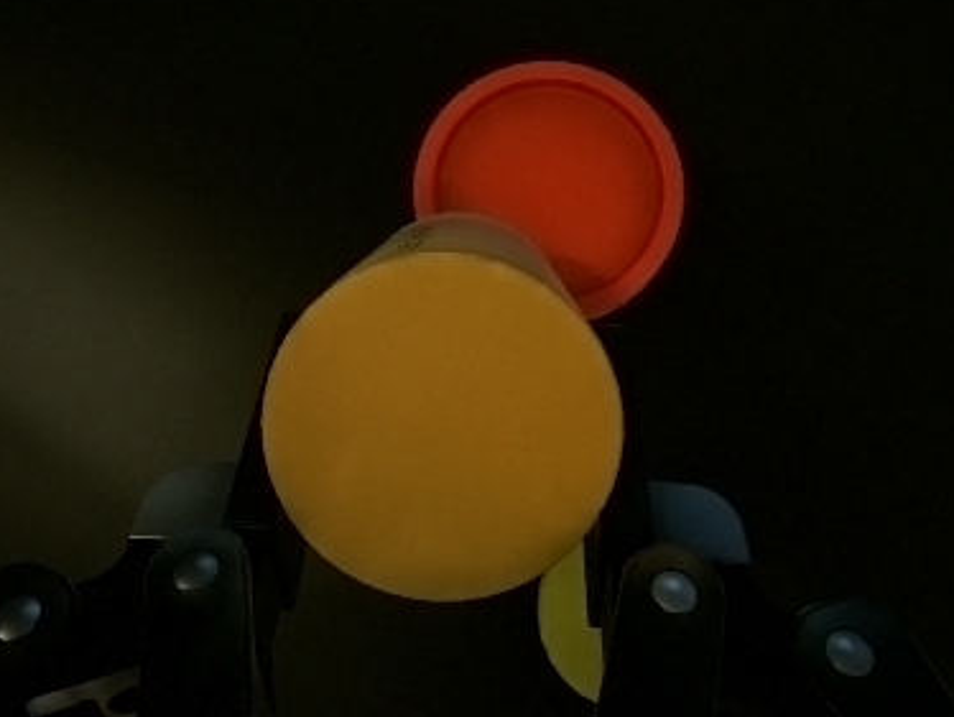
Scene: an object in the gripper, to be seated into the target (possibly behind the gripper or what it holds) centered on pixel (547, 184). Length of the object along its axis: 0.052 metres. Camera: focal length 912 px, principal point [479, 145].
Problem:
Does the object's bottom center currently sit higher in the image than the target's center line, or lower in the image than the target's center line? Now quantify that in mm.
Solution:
lower, 26.1 mm

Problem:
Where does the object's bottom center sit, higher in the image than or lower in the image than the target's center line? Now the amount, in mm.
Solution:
lower, 26.1 mm

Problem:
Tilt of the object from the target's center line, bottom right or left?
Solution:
left

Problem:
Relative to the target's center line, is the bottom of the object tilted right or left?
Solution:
left

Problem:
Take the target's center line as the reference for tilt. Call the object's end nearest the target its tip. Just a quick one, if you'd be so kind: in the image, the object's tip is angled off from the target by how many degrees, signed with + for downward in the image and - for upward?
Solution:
-24°

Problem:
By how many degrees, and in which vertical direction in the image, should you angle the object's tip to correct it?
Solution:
24° down

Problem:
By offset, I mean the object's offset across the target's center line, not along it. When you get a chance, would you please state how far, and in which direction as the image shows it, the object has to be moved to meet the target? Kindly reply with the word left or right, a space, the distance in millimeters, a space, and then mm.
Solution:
right 16.9 mm

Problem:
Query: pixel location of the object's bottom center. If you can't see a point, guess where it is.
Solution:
[459, 312]

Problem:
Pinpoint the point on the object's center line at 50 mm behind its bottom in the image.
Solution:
[442, 424]

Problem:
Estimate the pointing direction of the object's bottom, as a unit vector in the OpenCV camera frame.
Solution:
[0.02, -0.11, 0.99]

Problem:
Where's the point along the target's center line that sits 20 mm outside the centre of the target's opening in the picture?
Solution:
[549, 155]

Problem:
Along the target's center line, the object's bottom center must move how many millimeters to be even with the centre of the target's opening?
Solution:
8.1 mm

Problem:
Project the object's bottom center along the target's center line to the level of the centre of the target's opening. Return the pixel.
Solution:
[462, 317]

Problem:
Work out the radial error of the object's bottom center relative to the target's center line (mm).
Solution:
31.1 mm
